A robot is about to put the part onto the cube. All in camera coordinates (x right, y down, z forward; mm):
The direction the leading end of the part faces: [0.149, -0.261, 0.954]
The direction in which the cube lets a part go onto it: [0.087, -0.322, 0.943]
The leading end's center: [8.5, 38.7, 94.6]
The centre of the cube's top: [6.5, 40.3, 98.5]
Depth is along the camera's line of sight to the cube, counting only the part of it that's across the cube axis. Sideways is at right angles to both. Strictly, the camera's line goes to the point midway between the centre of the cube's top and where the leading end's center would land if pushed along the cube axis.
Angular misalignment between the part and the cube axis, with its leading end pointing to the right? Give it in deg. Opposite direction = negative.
4

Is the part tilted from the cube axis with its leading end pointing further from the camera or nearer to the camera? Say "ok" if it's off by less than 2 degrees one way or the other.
Further

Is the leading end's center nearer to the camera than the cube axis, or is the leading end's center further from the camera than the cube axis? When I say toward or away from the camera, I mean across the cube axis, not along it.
Nearer

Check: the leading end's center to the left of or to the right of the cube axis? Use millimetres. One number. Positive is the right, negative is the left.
2.2
